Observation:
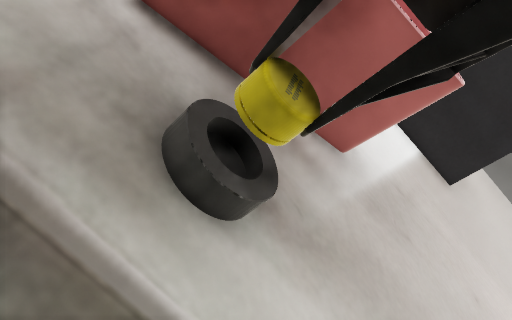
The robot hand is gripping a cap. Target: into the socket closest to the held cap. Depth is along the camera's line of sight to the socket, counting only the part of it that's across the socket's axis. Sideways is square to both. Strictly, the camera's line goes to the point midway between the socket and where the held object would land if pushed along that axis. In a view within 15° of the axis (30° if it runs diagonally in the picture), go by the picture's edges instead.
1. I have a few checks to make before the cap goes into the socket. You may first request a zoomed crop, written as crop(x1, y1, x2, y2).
crop(150, 60, 320, 230)
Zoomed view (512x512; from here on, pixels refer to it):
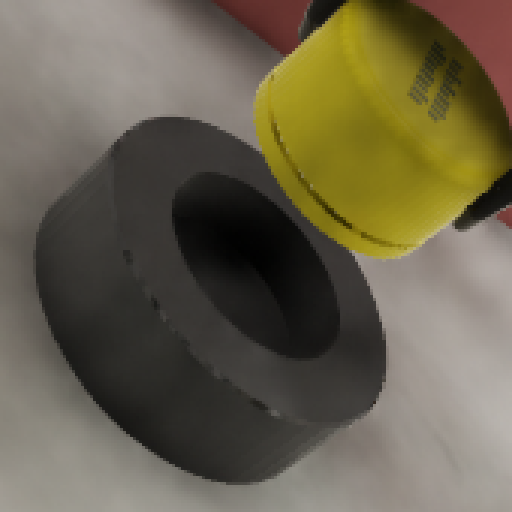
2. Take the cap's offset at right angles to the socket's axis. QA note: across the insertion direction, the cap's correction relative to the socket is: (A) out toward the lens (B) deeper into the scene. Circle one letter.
B
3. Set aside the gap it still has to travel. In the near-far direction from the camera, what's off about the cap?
It's too near the camera.
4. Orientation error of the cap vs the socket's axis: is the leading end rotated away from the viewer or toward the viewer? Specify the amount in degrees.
away, 7 degrees
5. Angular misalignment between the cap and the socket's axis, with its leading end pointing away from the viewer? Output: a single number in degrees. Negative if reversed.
7
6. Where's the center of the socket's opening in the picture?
(259, 263)
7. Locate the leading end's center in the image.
(341, 162)
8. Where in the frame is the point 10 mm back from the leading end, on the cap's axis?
(389, 122)
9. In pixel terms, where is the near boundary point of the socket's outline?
(212, 304)
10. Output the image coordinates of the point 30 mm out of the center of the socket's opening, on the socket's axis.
(398, 149)
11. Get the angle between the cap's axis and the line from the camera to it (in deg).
58 degrees
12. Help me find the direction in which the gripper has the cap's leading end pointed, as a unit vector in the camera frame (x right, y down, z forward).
[-0.64, 0.48, 0.60]
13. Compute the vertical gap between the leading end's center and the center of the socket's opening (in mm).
24.5 mm
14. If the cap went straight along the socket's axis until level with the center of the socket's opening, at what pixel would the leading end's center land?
(228, 258)
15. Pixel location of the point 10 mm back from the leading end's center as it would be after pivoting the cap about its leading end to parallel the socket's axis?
(392, 120)
